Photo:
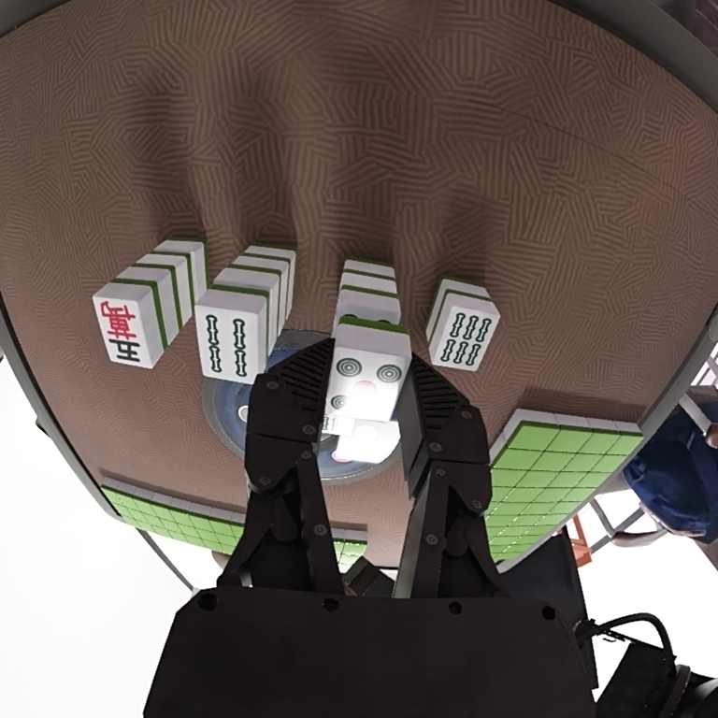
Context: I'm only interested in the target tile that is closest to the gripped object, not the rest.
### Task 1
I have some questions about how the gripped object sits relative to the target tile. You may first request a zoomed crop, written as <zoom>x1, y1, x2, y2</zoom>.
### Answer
<zoom>300, 230, 480, 410</zoom>
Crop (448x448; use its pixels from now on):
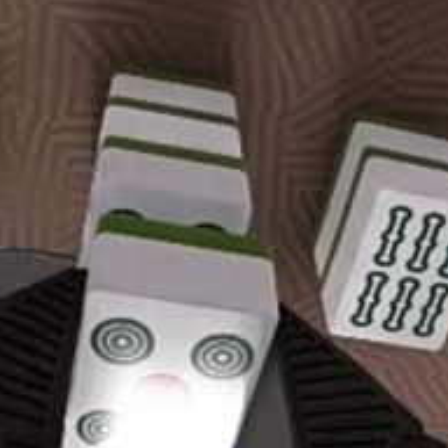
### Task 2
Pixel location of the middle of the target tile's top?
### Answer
x=155, y=283
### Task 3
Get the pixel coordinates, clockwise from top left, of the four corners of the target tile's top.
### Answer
x=94, y=178, x=254, y=206, x=207, y=373, x=67, y=350
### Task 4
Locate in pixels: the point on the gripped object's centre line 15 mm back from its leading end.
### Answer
x=163, y=361
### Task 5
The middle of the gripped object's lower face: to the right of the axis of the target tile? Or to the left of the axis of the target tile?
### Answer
Right
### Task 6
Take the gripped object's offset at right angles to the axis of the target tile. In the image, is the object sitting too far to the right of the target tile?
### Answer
Yes
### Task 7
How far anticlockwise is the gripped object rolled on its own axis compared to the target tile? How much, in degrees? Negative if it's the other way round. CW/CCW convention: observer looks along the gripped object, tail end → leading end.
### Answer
0
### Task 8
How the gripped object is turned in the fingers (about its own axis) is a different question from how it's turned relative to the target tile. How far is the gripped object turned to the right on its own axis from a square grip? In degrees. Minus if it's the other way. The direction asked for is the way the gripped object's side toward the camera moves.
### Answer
-1
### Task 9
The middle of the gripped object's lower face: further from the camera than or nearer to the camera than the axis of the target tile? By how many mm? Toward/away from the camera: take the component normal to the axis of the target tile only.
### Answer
2.9 mm nearer
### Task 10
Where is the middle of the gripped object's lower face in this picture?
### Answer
x=166, y=314
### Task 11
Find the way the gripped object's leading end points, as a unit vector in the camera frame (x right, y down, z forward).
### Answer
[0.05, -0.65, 0.76]
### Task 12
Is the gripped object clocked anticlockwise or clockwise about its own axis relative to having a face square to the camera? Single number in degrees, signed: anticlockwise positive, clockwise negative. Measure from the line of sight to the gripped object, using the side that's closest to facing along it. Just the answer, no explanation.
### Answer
-8
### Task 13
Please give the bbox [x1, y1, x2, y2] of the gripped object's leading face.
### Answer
[73, 208, 274, 403]
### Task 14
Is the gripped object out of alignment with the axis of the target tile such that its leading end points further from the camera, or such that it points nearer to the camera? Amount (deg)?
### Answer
3° nearer
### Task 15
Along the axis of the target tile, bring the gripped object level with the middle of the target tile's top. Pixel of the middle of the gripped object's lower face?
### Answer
x=167, y=273
